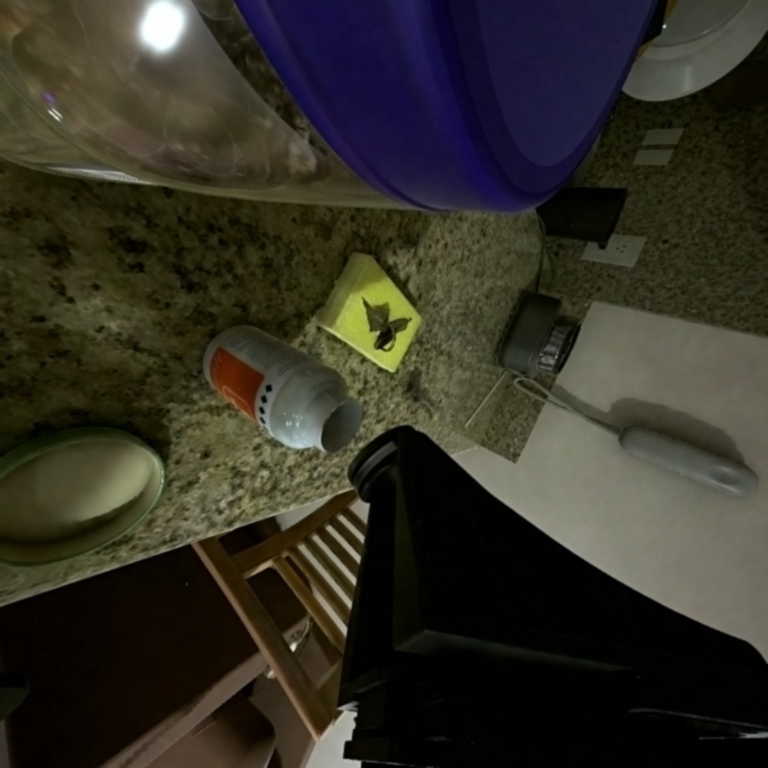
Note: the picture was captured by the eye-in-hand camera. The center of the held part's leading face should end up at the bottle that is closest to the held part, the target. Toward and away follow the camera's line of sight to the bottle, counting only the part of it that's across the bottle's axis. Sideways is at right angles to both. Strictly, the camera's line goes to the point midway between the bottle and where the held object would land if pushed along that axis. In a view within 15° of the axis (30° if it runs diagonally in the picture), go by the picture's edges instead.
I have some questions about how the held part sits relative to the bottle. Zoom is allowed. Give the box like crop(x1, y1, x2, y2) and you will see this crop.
crop(290, 380, 430, 520)
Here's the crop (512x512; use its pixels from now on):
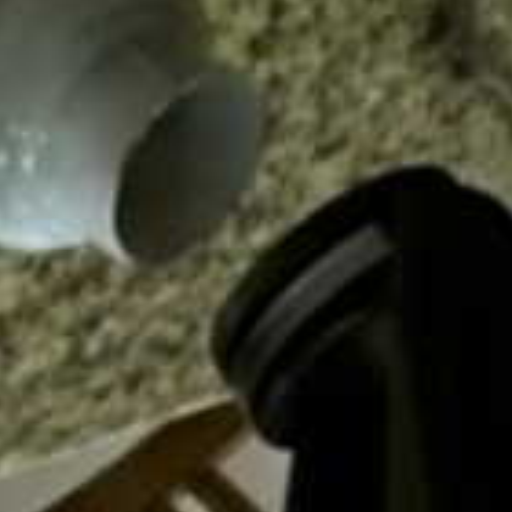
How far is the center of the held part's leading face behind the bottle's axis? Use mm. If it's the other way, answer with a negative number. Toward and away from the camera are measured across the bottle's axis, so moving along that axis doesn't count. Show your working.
Leading end at (337, 269), bottle at (193, 171)
Gap along the axis ≈ 24.6 mm
Pushed straight on, it lands at (209, 186)
Its miss has a component of 21.2 px away from the viewer
Scale that way ≈ 3.88 px/mm
Offset = 21.2 / 3.88 = 5.5 mm
Answer: +5.5
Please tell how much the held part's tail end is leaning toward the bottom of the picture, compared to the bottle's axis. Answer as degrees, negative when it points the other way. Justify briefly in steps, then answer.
Leading end at (337, 269)
10 mm back along its center line: (381, 328)
If it were straight, that would be at (396, 307)
The difference has a component of 25.4 px toward the bottom of the picture
At about 7.86 px/mm, that's 25.4 / 7.86 = 3.2 mm
Its tail end leans asin(3.2 / 10) = 19° that way, so its leading end points toward the top of the picture
Answer: +19
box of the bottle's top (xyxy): [105, 69, 270, 271]
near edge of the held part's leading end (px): (279, 235)
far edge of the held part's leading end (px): (384, 297)
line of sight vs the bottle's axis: 56 degrees
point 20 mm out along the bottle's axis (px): (298, 239)
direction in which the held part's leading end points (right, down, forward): [-0.56, -0.64, 0.52]
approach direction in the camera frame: [-0.76, -0.38, 0.53]
